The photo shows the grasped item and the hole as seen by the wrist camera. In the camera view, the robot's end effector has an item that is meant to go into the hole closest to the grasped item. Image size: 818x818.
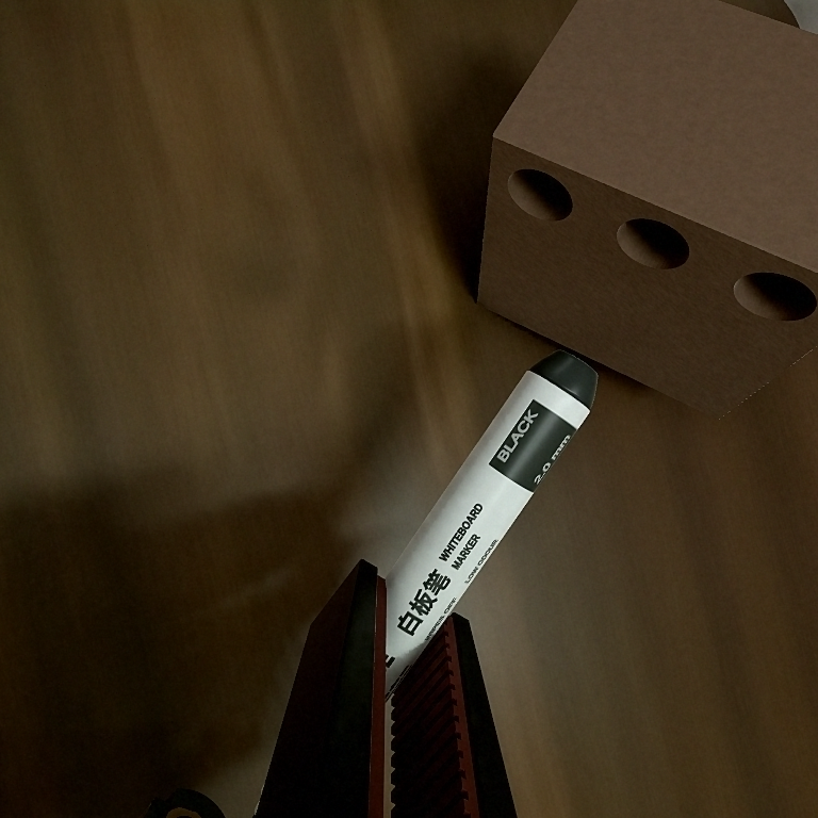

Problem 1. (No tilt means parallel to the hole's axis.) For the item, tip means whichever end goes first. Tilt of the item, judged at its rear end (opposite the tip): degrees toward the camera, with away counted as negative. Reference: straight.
-18°
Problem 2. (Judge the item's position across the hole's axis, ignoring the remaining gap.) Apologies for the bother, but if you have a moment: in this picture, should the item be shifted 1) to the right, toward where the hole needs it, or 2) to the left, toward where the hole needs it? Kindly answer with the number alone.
1
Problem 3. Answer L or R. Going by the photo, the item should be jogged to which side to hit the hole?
R
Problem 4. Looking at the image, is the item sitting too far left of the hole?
Yes
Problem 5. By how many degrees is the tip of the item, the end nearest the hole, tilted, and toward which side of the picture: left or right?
7° to the right
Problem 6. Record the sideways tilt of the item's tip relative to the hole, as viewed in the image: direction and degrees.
Right, 7°
